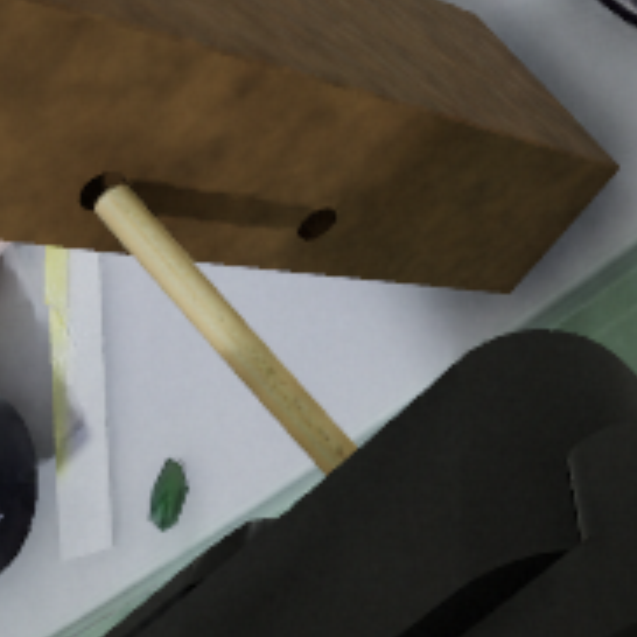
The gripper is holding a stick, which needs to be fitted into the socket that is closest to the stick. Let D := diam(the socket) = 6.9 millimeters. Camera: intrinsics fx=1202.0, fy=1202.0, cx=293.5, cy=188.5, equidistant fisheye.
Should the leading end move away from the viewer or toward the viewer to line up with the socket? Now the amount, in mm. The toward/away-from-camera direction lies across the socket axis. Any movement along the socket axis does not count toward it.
0.0 mm

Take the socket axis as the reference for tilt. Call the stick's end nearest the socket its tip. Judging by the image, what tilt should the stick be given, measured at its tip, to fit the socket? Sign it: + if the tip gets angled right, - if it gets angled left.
10°

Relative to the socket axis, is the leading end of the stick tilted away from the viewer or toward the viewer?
toward

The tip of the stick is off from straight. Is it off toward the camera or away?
toward
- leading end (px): [108, 195]
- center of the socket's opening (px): [103, 191]
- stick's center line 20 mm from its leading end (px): [207, 310]
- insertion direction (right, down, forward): [-0.49, -0.67, 0.56]

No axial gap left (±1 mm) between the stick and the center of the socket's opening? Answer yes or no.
yes
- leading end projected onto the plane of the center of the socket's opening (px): [105, 190]
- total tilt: 24 degrees
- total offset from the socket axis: 0.3 mm
